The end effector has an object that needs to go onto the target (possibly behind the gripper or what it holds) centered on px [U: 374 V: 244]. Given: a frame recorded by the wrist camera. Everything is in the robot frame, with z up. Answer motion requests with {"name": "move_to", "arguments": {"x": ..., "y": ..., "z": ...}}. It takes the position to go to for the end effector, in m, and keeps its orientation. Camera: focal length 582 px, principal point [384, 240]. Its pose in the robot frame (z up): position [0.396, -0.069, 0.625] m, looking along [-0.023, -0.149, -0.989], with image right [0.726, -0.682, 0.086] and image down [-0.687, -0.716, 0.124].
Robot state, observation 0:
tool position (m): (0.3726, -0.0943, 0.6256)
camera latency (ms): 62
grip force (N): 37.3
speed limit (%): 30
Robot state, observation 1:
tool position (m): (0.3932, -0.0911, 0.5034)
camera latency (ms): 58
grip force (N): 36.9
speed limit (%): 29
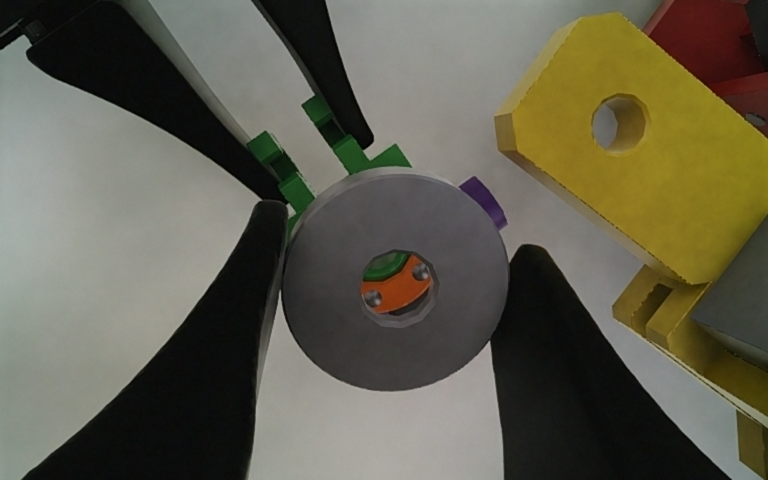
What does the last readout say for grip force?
36.9 N
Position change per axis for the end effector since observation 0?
(0.0206, 0.0032, -0.1222)
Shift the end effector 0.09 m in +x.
{"name": "move_to", "arguments": {"x": 0.4832, "y": -0.0911, "z": 0.5034}}
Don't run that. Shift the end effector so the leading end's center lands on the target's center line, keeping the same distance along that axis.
{"name": "move_to", "arguments": {"x": 0.3934, "y": -0.0890, "z": 0.5034}}
